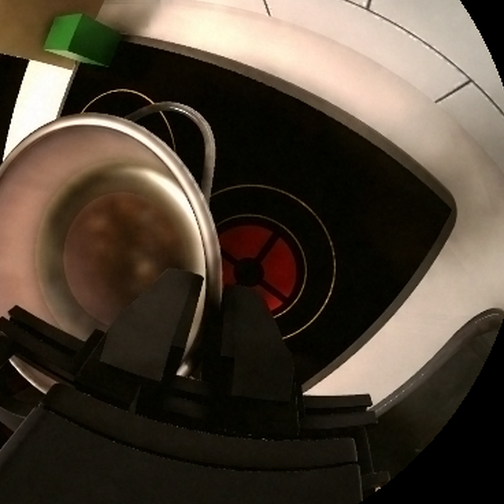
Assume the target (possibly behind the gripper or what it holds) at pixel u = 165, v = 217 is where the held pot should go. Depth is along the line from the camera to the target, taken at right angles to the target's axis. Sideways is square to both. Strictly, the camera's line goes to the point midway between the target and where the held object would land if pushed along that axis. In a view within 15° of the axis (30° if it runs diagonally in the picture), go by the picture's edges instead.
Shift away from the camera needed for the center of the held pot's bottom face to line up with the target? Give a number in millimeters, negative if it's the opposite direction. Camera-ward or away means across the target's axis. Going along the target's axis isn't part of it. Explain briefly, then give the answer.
Leading end at (117, 261), target at (165, 217)
Gap along the axis ≈ 26.7 mm
Pushed straight on, it lands at (145, 249)
Its miss has a component of 29.6 px further from the camera
Scale that way ≈ 1.31 px/mm
Offset = 29.6 / 1.31 = 22.6 mm
Answer: -22.6
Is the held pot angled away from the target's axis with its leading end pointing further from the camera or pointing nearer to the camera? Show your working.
If it were straight, the held pot would be seen about 47° from end-on
It's seen about 29° from end-on
Its rear end leans 47 - 29 = 18° nearer to the camera, so its leading end points further from the camera
Answer: Further
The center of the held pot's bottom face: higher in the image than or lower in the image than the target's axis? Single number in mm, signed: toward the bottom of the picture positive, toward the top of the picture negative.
+14.4
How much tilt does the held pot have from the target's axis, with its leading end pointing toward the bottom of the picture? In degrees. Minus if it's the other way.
+8
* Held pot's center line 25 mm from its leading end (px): (91, 264)
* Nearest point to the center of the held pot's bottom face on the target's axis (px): (136, 225)
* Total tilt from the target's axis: 20°
